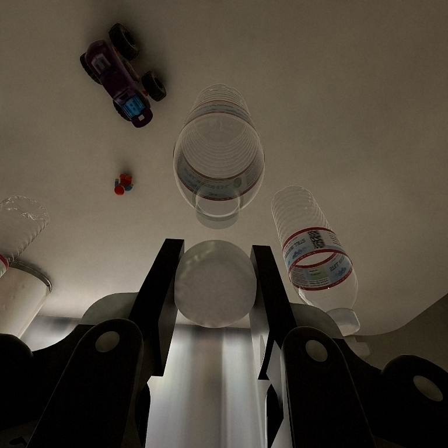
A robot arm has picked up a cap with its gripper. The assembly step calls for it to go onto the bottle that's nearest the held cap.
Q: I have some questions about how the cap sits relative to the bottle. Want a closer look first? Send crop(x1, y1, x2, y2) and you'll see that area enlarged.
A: crop(130, 160, 300, 330)
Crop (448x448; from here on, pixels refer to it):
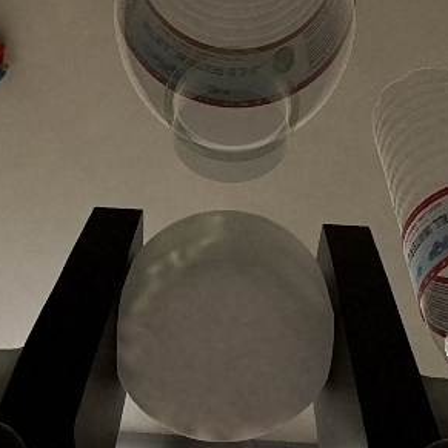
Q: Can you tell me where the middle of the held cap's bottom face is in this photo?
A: (225, 305)
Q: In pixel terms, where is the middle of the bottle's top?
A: (230, 138)
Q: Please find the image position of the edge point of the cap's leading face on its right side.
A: (326, 309)
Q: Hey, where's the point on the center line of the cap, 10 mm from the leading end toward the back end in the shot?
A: (223, 343)
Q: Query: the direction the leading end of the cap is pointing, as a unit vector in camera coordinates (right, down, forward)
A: [-0.02, -0.23, 0.97]
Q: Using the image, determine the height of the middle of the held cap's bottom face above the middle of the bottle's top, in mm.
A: 38.5
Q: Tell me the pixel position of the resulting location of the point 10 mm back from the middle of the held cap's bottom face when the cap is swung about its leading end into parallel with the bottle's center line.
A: (222, 370)
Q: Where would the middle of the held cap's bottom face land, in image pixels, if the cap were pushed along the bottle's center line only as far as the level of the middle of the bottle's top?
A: (232, 140)
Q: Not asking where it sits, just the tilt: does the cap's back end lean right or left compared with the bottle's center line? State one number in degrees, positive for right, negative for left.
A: 0
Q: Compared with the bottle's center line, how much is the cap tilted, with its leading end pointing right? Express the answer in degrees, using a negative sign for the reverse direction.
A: 0
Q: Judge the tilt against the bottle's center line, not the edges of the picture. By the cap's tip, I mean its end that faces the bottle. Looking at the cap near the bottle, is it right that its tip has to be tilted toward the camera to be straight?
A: Yes
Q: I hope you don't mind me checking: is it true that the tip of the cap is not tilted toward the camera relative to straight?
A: Yes
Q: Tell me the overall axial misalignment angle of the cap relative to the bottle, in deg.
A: 26
